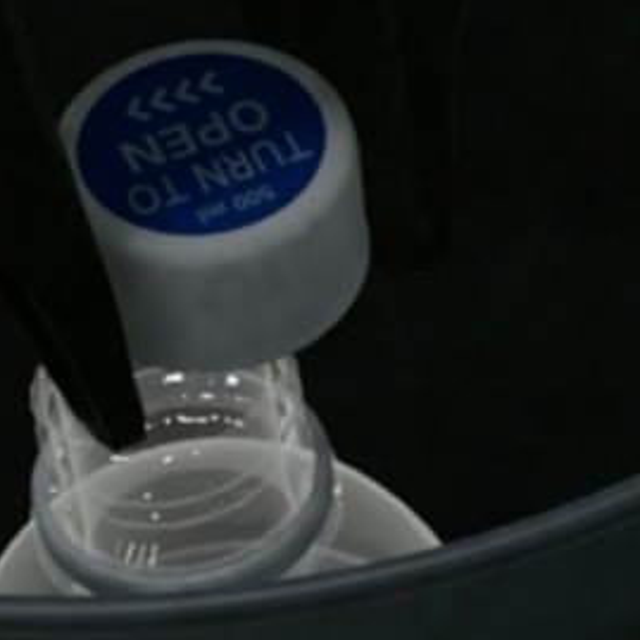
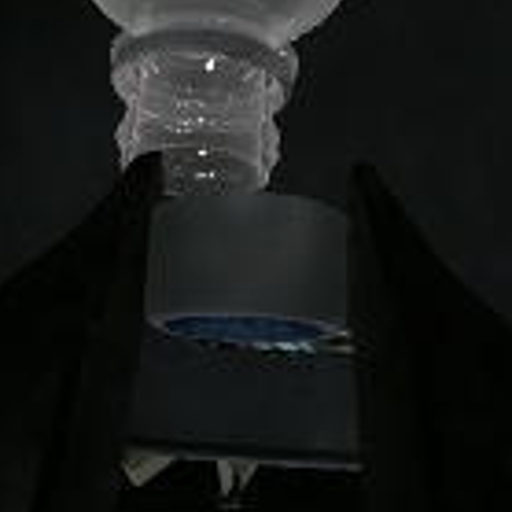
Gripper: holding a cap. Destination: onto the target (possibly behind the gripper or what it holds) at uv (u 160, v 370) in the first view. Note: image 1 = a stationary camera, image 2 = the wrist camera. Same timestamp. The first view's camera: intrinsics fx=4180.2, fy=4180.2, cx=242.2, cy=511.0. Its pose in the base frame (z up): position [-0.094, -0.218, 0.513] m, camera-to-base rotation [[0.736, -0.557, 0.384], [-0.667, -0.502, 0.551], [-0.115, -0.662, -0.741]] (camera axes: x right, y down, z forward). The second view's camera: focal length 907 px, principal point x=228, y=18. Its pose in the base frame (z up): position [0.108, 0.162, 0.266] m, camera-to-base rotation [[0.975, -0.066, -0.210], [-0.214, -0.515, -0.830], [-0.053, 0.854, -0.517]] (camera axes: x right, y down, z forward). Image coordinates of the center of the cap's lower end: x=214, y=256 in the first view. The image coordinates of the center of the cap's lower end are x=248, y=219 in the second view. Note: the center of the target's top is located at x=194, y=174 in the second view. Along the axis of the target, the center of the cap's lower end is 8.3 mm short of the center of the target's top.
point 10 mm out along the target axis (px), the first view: x=147, y=300
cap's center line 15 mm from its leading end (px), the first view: x=202, y=153
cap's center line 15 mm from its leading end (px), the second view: x=245, y=319
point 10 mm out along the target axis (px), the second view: x=190, y=233
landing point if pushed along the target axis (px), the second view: x=250, y=170
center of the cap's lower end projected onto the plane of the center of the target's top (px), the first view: x=224, y=313
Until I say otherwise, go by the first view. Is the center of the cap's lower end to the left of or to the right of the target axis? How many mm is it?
right, 7.4 mm
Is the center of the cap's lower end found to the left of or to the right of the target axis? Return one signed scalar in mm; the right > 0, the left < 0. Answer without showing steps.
7.4
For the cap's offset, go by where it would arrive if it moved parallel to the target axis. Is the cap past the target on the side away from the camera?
Yes
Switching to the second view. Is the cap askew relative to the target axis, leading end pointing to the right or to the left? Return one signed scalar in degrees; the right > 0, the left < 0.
0
